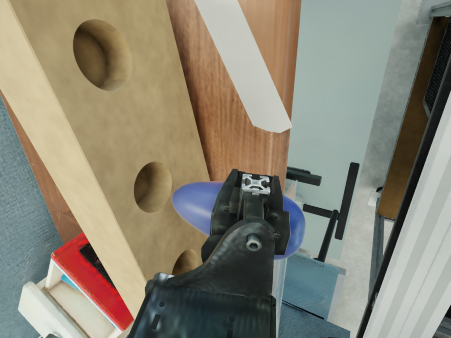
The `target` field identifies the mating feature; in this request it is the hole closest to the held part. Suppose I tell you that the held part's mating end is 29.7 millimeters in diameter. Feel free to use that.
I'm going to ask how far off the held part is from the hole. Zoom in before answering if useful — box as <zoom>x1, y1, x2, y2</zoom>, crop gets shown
<zoom>130, 40, 410, 320</zoom>
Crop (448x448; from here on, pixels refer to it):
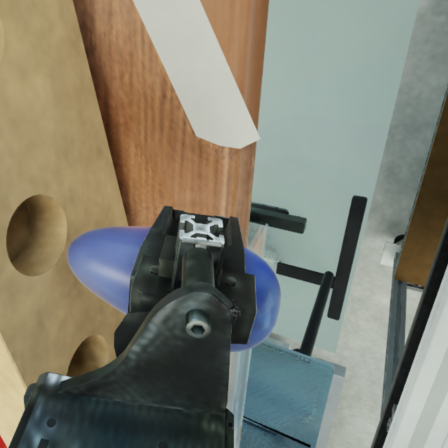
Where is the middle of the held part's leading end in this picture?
(69, 249)
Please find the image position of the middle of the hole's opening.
(39, 235)
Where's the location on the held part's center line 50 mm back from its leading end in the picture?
(191, 286)
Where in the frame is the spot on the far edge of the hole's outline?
(66, 240)
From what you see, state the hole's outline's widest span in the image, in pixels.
83 px
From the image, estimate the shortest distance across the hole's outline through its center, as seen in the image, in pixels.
59 px
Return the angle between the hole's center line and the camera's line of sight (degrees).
47°
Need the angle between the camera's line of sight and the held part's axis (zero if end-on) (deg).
63°
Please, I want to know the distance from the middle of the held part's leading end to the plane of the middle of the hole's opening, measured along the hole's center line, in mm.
14.9 mm
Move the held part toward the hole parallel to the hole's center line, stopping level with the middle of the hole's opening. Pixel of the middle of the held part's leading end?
(41, 244)
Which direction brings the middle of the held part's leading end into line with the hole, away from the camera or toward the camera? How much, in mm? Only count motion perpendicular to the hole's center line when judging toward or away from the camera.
Toward, 2.5 mm
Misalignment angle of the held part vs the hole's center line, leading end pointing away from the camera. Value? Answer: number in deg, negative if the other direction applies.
-12
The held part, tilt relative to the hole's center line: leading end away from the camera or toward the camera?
Toward
